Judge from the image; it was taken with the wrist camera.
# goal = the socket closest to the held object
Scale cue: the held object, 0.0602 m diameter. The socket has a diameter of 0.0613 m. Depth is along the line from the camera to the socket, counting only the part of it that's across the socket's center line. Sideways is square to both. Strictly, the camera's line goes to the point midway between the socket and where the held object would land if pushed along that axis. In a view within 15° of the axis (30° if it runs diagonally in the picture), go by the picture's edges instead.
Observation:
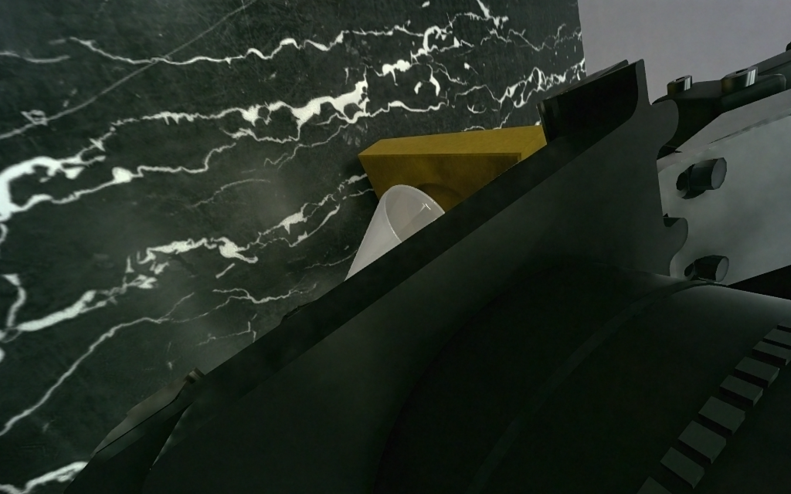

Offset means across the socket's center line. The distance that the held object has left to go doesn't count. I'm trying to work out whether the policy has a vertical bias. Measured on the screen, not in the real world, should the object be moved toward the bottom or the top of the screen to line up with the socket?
Bottom
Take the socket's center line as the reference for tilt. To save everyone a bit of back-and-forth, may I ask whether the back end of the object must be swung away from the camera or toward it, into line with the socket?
Away
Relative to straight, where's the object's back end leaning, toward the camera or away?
It's leaning toward the camera.
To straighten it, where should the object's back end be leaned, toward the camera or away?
It should be leaned away from the camera.
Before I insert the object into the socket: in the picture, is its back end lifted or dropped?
Lifted
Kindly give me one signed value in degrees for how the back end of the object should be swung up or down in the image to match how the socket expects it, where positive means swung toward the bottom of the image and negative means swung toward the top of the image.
+2°
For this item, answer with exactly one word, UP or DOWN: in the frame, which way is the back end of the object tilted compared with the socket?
UP
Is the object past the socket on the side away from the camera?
Yes
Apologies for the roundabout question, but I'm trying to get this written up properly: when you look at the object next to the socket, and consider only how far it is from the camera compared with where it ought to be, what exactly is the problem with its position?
It's too far from the camera
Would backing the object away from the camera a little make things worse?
Yes
